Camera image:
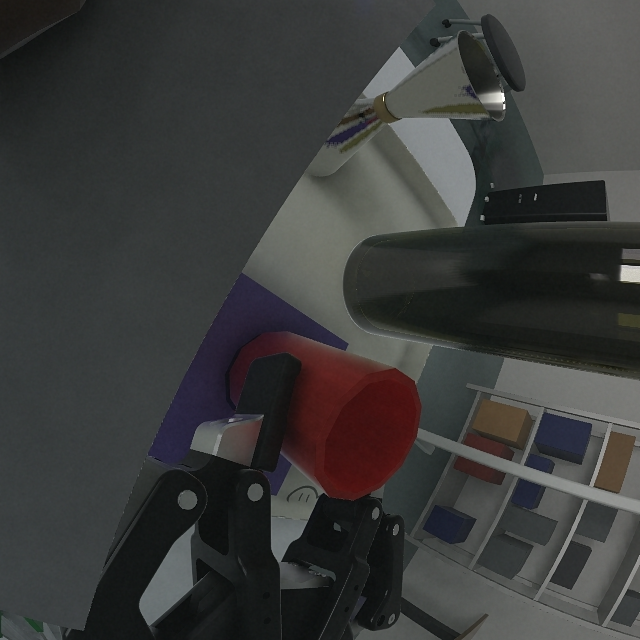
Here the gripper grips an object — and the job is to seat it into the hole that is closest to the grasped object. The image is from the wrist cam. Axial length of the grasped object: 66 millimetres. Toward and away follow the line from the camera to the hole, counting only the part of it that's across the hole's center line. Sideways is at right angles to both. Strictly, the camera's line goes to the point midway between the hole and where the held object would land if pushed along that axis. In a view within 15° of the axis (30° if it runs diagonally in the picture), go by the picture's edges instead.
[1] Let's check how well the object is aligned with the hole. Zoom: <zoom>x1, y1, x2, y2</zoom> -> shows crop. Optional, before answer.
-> <zoom>210, 250, 480, 520</zoom>
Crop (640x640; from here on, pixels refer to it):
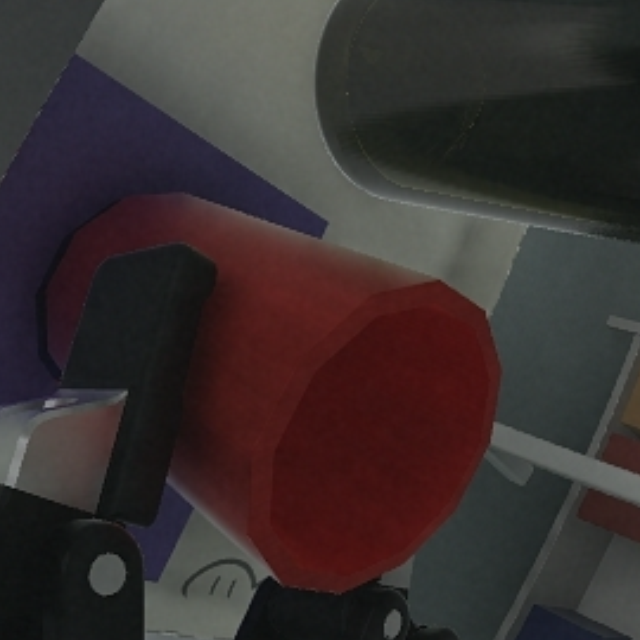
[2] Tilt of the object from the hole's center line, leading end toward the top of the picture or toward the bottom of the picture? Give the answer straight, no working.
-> up
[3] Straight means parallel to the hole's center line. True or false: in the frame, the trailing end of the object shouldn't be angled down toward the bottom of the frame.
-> True
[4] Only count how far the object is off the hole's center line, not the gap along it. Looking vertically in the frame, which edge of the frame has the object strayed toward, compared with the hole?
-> The top edge
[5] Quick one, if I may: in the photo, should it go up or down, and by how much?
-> Down, 2 mm
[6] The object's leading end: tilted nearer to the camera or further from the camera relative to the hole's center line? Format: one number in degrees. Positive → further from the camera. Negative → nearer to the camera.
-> 1
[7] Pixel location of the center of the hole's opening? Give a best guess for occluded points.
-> (142, 310)
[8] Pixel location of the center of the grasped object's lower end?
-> (153, 305)
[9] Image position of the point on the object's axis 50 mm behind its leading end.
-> (314, 403)
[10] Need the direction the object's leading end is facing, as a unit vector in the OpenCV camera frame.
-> [-0.57, -0.14, 0.81]
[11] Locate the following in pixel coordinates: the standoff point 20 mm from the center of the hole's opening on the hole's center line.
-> (196, 339)
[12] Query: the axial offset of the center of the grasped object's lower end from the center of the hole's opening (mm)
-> 4 mm
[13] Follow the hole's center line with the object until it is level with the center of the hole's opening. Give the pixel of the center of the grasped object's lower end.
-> (144, 301)
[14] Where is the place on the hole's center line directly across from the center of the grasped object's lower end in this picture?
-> (151, 315)
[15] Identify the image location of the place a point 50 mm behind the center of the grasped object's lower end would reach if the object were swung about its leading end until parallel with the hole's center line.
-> (327, 390)
